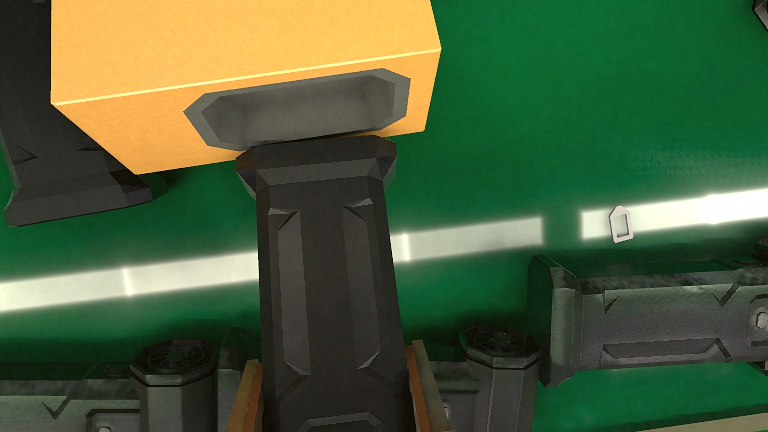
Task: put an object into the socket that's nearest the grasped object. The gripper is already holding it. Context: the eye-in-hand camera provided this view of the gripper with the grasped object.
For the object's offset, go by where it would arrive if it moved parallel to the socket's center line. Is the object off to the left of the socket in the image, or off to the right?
It's off to the right.

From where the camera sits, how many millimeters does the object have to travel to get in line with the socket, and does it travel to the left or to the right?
3.0 mm, to the left

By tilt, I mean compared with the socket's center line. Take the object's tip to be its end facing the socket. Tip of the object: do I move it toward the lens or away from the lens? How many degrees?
Toward the lens, 4°

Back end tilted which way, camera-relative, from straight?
Toward the camera.

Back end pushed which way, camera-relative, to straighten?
Away from the camera.

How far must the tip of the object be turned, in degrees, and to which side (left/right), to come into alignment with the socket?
3 degrees, left

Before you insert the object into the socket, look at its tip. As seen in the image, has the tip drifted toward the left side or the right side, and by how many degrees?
The right side, 3 degrees

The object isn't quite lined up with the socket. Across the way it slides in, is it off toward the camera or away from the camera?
away
